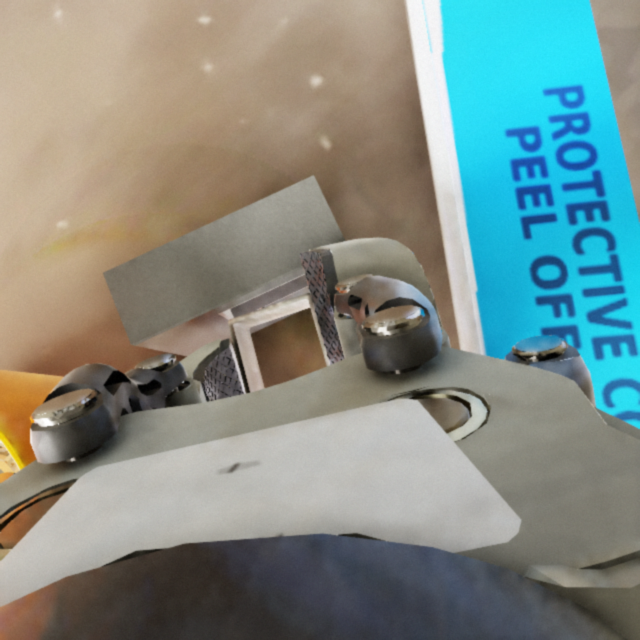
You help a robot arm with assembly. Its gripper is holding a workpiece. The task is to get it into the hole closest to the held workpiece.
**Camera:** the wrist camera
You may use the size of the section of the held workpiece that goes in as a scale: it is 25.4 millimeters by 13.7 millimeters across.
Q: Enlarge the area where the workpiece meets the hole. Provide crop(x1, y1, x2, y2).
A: crop(200, 250, 360, 410)
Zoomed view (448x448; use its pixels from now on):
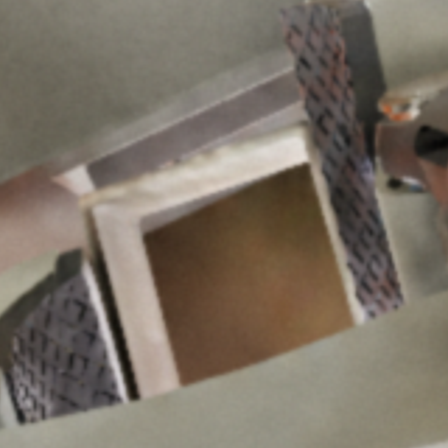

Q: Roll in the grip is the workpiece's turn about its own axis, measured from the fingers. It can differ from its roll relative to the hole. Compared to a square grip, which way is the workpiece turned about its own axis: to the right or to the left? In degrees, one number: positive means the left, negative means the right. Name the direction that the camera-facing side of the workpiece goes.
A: 10

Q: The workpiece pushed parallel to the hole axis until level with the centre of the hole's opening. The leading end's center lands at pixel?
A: (195, 132)

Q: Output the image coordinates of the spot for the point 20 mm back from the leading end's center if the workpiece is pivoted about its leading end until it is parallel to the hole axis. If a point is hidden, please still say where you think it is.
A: (289, 342)

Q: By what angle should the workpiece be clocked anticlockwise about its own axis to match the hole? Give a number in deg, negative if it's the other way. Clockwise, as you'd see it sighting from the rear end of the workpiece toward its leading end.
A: -8

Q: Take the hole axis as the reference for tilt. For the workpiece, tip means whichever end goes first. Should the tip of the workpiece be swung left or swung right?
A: It should be swung left.

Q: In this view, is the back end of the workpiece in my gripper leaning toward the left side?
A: Yes

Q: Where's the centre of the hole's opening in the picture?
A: (196, 132)

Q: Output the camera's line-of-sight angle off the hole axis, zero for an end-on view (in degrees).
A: 77 degrees

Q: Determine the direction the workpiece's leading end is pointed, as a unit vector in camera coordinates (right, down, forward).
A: [-0.28, -0.94, 0.17]

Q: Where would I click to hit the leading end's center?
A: (211, 166)

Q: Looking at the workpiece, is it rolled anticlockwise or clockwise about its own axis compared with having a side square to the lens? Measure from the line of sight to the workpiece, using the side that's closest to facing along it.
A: Anticlockwise
